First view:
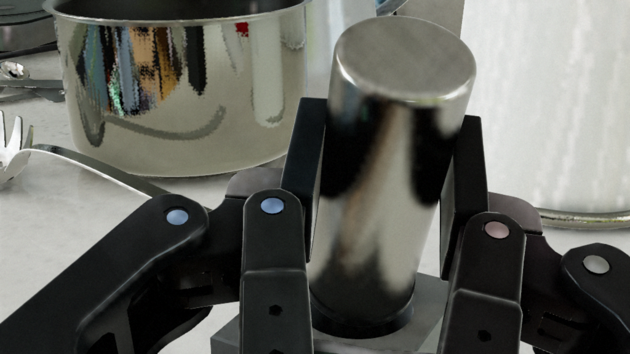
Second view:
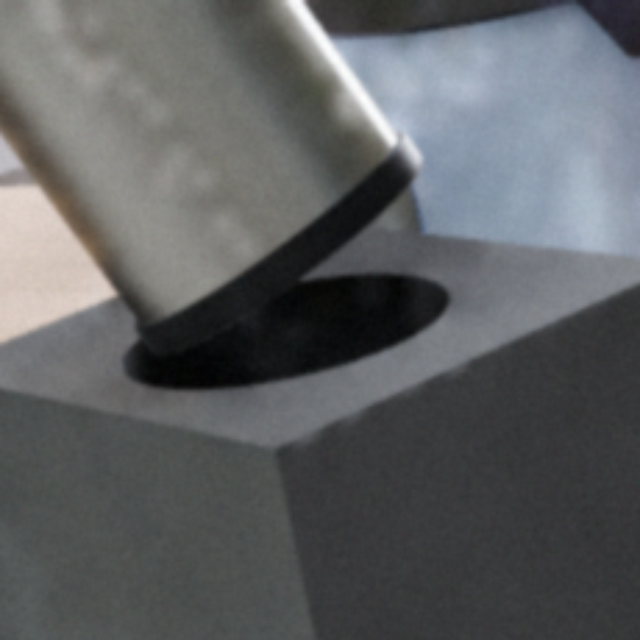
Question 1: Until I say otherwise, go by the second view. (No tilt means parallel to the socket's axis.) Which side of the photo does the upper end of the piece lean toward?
The left.
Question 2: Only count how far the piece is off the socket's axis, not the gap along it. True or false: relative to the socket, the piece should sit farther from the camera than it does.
True
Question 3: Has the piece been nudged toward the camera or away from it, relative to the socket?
Toward it
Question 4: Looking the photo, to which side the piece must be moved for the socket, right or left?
Left
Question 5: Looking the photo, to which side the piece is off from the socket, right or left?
Right
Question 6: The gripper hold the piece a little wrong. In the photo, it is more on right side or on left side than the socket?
Right side
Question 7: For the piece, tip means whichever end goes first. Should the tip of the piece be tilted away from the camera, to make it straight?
Yes
